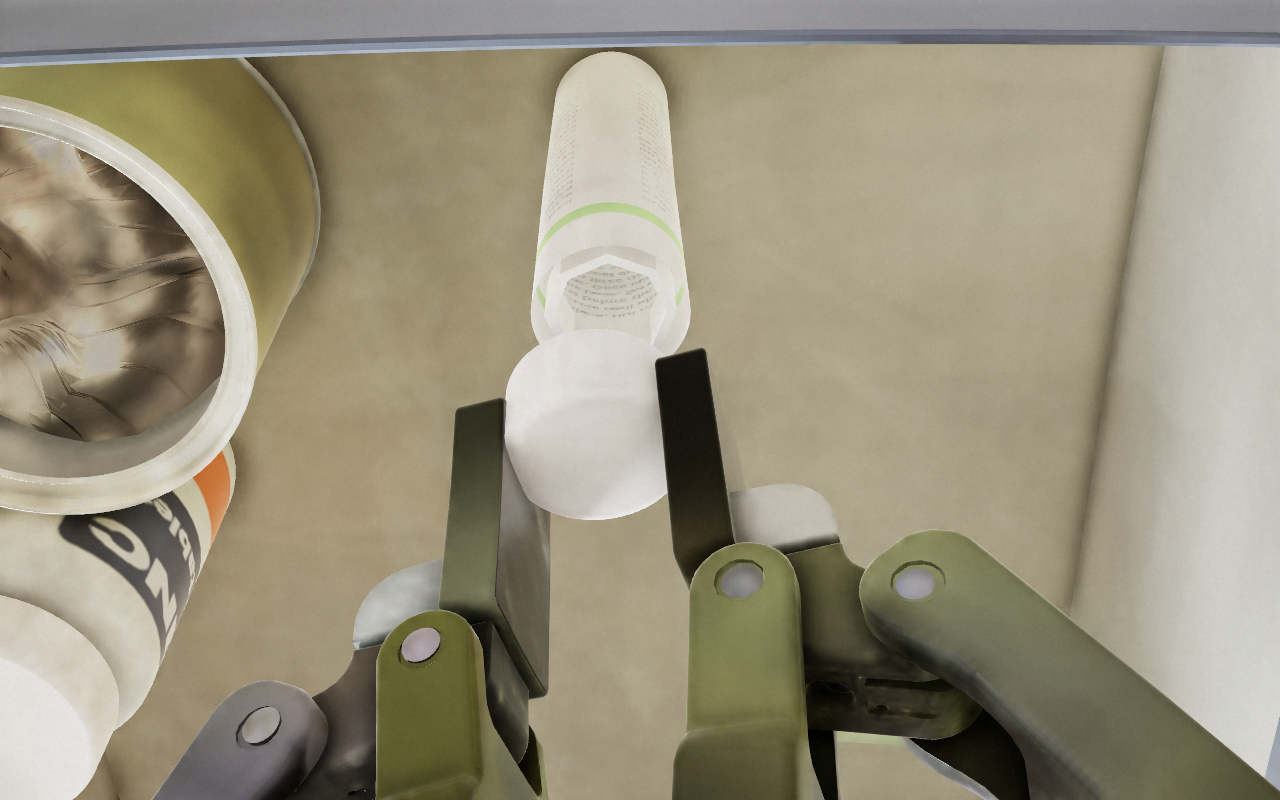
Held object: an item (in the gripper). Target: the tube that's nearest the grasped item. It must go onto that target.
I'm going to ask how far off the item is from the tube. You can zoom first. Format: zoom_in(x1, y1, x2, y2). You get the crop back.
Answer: zoom_in(420, 170, 810, 560)
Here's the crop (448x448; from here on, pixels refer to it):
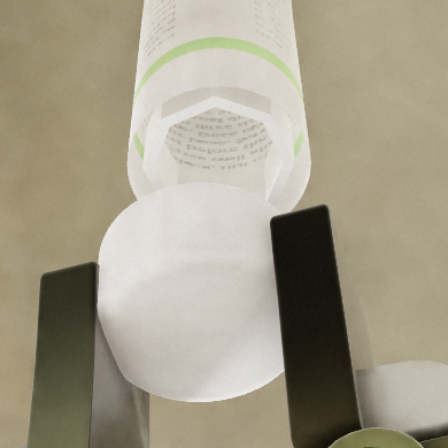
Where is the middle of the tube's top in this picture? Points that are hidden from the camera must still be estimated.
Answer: (218, 165)
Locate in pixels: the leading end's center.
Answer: (199, 261)
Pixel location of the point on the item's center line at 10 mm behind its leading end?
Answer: (201, 311)
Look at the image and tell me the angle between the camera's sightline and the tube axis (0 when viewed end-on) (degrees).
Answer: 28
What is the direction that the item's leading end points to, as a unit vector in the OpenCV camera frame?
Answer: [-0.05, -0.59, 0.80]
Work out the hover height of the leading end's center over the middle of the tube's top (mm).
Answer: 15.0
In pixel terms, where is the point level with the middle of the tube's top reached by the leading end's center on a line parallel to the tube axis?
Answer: (201, 202)
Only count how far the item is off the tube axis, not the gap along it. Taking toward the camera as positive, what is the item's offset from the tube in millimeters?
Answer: -5.5 mm
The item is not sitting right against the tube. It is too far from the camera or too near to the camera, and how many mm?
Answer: Too far from the camera, by 5.5 mm.
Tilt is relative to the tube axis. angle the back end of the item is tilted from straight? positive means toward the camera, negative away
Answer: -5°
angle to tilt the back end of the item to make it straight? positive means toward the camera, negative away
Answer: +5°
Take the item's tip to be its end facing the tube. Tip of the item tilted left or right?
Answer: Left
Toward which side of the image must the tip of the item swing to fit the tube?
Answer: Right
